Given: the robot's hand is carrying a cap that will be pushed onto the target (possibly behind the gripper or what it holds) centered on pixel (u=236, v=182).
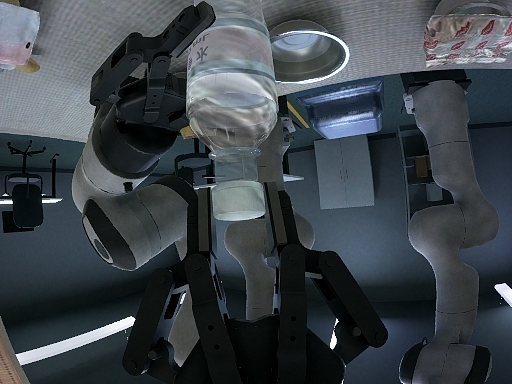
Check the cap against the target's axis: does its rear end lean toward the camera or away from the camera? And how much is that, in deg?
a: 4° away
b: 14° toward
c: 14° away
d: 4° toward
b
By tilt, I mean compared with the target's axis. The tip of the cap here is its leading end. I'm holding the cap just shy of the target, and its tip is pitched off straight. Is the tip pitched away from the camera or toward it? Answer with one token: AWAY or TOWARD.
AWAY
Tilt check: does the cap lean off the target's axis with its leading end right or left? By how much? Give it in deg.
0°
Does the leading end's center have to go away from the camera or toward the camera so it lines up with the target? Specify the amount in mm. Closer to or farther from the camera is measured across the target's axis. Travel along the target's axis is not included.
Hard to tell from this view: probably between 5 mm toward and 23 mm away. A closer look or another angle would help.
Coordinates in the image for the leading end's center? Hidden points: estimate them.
(237, 189)
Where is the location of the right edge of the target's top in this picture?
(258, 180)
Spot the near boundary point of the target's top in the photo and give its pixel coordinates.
(236, 180)
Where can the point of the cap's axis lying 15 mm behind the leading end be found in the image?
(239, 214)
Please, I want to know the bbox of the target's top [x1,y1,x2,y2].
[215, 179, 258, 184]
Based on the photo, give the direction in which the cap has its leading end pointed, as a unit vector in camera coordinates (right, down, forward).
[-0.10, -0.96, 0.27]
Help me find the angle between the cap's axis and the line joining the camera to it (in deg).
73°
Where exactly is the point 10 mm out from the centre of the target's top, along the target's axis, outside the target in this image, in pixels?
(238, 199)
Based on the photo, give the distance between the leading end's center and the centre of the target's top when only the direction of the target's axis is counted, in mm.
4 mm
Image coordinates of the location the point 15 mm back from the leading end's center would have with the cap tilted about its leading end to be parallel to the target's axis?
(239, 214)
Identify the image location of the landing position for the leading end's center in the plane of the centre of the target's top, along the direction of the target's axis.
(236, 182)
